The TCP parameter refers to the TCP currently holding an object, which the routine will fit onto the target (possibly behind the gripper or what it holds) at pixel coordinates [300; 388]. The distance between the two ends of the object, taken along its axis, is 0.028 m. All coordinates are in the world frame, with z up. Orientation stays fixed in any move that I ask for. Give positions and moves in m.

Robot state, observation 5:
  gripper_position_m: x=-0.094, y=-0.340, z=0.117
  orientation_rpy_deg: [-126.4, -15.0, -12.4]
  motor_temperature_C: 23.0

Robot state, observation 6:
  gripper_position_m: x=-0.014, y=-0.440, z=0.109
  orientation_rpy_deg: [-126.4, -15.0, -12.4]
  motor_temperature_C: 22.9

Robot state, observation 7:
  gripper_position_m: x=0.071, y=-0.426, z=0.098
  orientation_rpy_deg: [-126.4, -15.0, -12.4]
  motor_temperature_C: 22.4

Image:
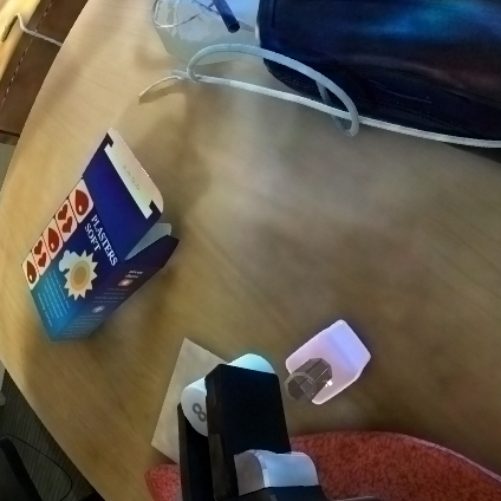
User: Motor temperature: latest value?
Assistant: 22.4 C
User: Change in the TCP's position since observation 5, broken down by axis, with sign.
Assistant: x=0.165, y=-0.086, z=-0.019
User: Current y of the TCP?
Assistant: -0.426
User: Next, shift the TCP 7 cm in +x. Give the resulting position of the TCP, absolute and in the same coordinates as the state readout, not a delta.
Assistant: x=0.141, y=-0.426, z=0.098
